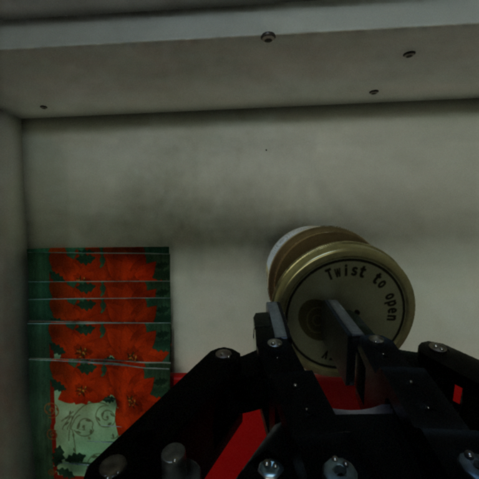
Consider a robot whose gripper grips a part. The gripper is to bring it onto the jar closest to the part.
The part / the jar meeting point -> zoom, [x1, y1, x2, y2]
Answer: [210, 210, 430, 430]
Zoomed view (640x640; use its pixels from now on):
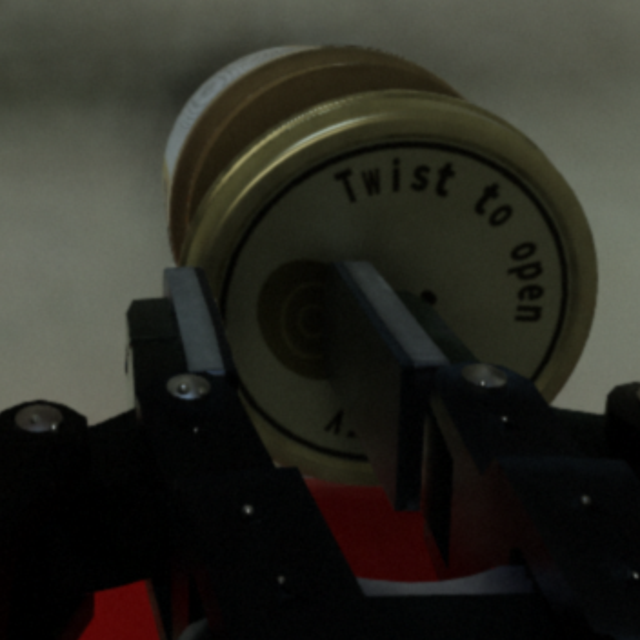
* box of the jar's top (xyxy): [188, 64, 528, 397]
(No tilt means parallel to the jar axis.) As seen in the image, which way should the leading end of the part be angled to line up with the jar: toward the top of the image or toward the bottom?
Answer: bottom
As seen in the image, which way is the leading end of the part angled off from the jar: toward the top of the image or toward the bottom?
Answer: top
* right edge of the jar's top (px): (530, 233)
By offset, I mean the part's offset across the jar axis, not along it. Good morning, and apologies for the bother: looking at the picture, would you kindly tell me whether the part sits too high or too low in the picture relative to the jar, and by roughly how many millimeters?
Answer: Too low, by 6.5 mm
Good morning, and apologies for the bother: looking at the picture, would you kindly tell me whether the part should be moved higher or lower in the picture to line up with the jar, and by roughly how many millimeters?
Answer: Higher, by 6.5 mm
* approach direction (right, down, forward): [0.06, -0.04, 1.00]
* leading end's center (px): (378, 286)
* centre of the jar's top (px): (356, 231)
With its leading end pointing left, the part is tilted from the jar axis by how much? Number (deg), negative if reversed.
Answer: +5.4
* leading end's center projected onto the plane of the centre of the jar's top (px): (356, 263)
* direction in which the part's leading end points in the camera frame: [-0.04, -0.25, 0.97]
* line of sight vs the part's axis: 31.9°
